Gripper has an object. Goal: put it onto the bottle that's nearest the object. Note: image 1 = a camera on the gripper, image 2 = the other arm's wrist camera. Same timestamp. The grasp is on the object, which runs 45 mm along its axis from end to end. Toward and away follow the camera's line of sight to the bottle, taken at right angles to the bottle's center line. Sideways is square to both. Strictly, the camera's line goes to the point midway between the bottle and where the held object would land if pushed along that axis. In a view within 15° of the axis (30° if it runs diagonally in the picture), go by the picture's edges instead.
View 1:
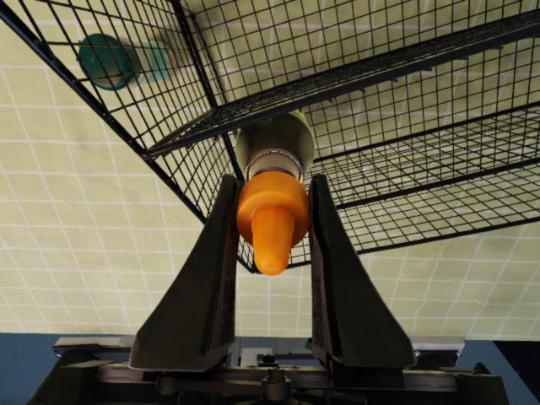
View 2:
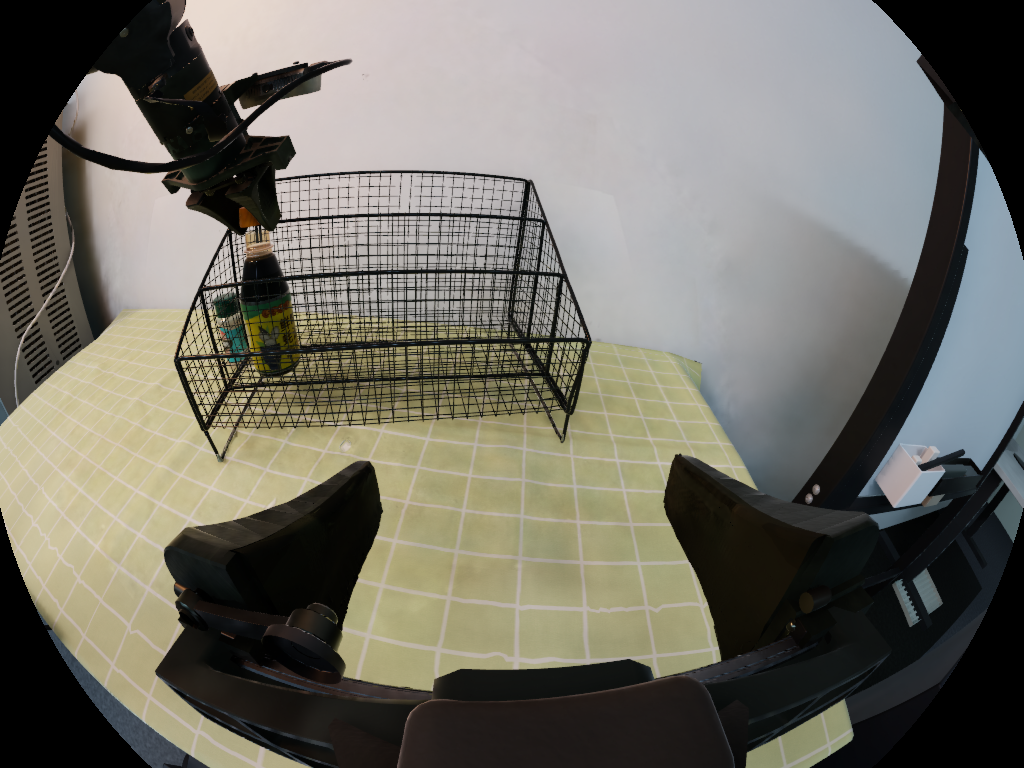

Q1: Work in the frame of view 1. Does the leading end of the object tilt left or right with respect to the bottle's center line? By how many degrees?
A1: 0 deg
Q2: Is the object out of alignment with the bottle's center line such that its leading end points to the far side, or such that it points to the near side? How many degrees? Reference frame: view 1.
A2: Near side, 1 deg
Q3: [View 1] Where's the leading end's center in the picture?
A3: [273, 202]
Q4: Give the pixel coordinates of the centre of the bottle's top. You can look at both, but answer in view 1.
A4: [274, 179]
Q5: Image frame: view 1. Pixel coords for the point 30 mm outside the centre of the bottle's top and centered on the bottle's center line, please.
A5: [273, 206]
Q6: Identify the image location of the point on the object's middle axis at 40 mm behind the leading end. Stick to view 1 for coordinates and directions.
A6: [271, 259]
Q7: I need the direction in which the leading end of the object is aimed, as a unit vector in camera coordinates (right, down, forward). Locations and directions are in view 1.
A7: [0.03, -0.48, 0.88]
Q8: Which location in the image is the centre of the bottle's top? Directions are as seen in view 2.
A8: [258, 245]
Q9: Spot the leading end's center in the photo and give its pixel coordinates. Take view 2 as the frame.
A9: [255, 223]
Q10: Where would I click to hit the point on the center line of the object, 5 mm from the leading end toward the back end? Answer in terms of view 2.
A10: [254, 218]
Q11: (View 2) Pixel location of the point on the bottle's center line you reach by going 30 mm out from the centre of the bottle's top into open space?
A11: [255, 215]
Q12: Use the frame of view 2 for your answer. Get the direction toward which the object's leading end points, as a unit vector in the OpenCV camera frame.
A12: [-0.11, 0.82, 0.56]
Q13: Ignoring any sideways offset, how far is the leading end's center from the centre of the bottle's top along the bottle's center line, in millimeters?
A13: 22.0 mm
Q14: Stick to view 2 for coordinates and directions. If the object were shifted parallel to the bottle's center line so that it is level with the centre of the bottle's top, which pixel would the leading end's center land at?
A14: [257, 245]
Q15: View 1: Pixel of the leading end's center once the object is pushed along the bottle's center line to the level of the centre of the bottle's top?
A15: [274, 183]
